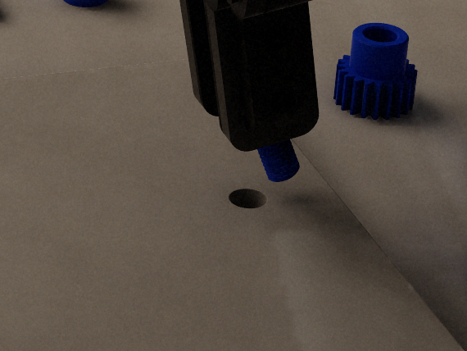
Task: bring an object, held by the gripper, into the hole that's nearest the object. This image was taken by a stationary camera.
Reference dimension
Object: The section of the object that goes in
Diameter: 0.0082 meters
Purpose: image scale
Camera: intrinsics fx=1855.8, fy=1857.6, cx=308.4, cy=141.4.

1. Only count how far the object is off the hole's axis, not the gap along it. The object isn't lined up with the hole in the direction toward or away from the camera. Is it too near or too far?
Too far

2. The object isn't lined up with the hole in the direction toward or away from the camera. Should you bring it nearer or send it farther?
Nearer

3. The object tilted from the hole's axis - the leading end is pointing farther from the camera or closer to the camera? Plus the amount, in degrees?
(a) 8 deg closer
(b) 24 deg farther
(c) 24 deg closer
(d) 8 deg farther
d

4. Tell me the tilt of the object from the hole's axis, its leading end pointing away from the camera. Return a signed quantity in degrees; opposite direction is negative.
+8

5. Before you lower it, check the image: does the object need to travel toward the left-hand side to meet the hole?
Yes

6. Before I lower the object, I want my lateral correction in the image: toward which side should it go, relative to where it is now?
The left.

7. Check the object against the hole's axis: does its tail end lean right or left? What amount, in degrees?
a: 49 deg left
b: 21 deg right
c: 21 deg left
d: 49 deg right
c

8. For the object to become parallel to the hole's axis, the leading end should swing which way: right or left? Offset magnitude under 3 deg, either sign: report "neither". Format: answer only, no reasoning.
left

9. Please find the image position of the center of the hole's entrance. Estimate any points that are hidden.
(248, 198)

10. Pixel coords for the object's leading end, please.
(283, 171)

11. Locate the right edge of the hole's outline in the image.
(266, 199)

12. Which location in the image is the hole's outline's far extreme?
(249, 188)

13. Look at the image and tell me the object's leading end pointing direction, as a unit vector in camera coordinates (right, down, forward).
[0.28, 0.78, 0.56]

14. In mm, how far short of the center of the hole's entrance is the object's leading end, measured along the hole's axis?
6.1 mm

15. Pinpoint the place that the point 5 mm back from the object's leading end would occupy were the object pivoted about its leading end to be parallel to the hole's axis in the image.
(285, 153)

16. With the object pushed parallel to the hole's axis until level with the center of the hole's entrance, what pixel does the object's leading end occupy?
(281, 193)

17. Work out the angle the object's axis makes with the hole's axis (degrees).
22 deg
